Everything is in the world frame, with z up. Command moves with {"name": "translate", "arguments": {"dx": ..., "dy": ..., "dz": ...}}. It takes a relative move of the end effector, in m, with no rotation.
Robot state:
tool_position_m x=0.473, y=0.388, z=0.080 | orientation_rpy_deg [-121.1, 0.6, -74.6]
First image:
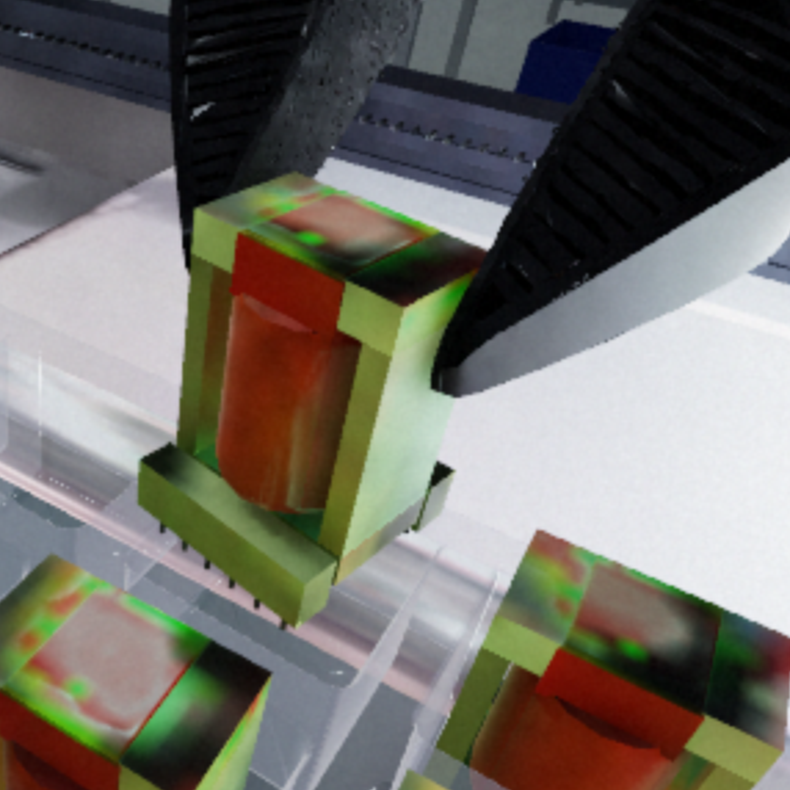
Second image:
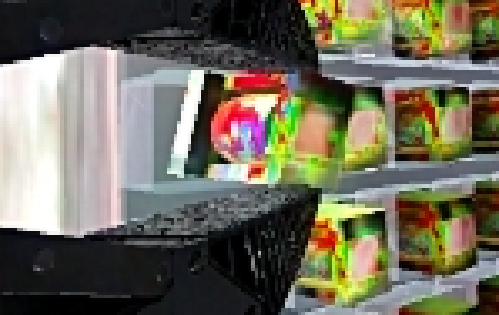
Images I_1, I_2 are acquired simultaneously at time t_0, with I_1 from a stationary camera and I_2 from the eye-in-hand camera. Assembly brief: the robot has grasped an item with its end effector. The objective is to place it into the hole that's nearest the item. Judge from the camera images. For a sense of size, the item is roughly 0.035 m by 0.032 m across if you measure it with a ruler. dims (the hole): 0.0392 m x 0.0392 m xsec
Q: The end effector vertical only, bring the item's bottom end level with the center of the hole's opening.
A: {"name": "translate", "arguments": {"dx": 0.000, "dy": 0.000, "dz": -0.003}}
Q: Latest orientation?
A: [-121.1, 0.6, -74.6]
